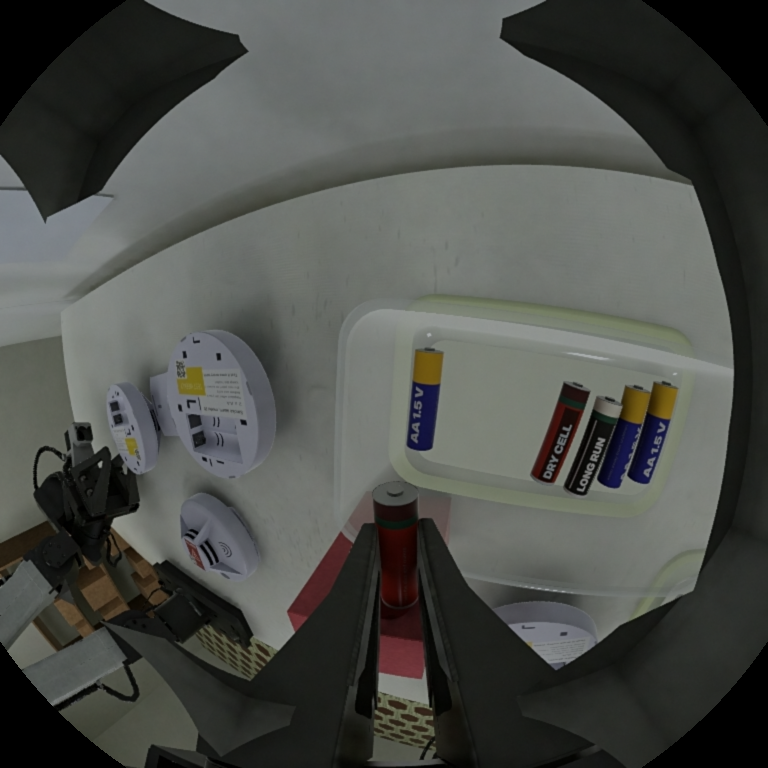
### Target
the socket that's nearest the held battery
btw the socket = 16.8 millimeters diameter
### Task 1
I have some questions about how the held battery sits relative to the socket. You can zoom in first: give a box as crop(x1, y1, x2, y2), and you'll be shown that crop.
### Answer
crop(270, 480, 450, 660)
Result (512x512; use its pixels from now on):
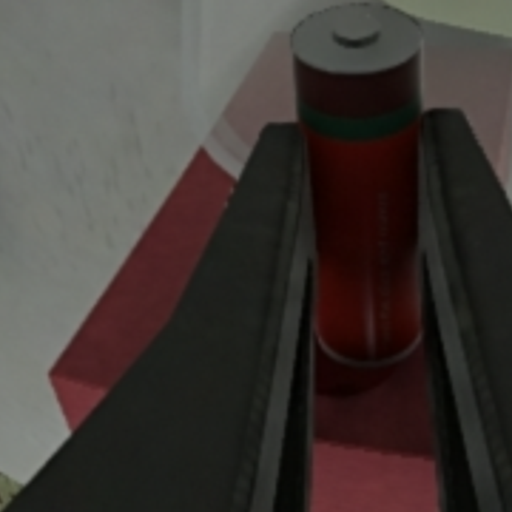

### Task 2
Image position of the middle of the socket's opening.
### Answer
(338, 349)

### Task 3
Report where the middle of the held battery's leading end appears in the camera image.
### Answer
(369, 329)

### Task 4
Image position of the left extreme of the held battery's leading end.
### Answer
(317, 332)

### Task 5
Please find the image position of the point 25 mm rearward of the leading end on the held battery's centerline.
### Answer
(364, 201)

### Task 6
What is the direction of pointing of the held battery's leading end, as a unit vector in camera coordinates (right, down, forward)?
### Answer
[0.05, 0.97, 0.22]

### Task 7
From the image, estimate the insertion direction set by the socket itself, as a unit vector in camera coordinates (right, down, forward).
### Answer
[0.05, 0.98, 0.20]

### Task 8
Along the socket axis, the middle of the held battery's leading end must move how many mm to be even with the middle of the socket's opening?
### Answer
0.8 mm

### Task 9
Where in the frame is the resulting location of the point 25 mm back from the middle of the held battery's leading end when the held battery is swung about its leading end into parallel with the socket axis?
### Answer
(364, 197)

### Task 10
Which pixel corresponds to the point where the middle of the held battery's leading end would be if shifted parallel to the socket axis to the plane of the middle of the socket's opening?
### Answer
(369, 333)

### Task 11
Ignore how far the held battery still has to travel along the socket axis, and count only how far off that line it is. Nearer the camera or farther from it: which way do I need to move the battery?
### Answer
Nearer the camera.

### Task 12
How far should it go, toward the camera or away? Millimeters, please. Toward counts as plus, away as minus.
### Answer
+2.7 mm

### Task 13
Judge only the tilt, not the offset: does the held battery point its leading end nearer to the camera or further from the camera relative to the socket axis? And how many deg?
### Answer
1.3° further

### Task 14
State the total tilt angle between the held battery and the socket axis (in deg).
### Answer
1.3
